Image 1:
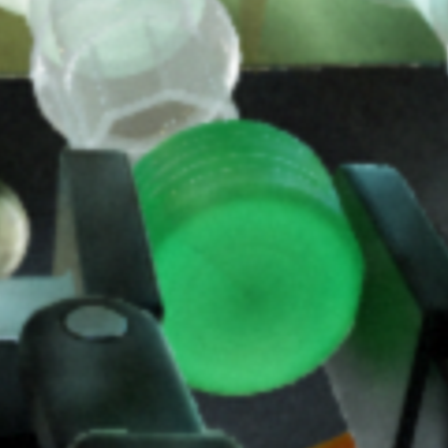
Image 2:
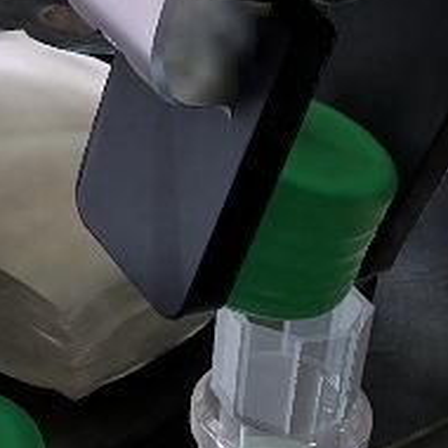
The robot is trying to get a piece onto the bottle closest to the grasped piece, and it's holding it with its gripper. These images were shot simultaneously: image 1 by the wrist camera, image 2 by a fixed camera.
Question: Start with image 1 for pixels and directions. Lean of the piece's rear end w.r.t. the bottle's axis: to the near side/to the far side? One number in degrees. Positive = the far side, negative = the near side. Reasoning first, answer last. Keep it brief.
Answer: If it were straight, the piece would be seen about 44° from end-on
It's seen about 29° from end-on
Its rear end leans 44 - 29 = 15° to the near side, so its leading end points to the far side
Answer: -15
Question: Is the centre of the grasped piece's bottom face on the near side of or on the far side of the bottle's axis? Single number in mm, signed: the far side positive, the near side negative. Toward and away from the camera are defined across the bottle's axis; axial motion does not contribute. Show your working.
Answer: Image 1: leading end at (221, 217), bottle at (165, 160)
Image 2: leading end at (249, 261), bottle at (296, 301)
Let g be the gap along the axis, d the offset away from image 1's camera, and s the offset to the right in image 1
s ≈ 4.1 mm
In image 1 it looks 7.9 mm out along the axis: 0.67 g + 0.75 d - 0.01 s = 7.9
In image 2 it looks -6.5 mm across the axis (right is positive): -0.94 d - 0.34 s = -6.5
Solving: g = 5.8 mm, d = 5.4 mm
Answer: 5.4
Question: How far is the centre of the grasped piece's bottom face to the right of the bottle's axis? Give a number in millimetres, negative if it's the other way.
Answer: 4.1
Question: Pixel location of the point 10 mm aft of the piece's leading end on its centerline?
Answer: (236, 260)
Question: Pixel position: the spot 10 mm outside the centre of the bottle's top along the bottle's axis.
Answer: (183, 219)
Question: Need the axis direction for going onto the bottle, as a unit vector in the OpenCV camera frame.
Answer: [-0.10, -0.65, 0.75]
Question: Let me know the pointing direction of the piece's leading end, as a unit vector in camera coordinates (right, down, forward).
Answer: [-0.01, -0.44, 0.90]
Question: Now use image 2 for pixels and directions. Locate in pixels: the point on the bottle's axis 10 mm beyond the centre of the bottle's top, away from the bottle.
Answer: (305, 231)
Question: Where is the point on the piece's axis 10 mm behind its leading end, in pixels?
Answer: (276, 194)
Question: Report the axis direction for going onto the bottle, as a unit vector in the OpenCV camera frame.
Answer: [-0.10, 0.82, 0.56]
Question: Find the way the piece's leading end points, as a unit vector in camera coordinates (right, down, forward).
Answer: [-0.33, 0.71, 0.62]
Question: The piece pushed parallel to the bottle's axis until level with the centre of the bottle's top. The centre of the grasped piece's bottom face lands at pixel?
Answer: (244, 302)
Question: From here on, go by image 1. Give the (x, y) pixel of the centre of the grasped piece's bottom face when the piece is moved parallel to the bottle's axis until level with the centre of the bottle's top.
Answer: (210, 183)
